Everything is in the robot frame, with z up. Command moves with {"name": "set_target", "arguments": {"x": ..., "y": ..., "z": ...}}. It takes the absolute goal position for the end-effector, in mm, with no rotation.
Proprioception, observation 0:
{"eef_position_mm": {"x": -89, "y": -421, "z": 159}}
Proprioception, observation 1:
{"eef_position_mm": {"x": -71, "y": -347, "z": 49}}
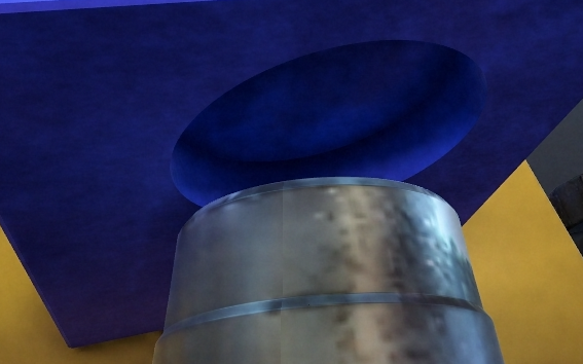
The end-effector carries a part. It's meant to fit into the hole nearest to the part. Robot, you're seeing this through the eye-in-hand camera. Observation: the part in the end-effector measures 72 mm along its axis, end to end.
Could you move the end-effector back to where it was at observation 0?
{"name": "set_target", "arguments": {"x": -89, "y": -421, "z": 159}}
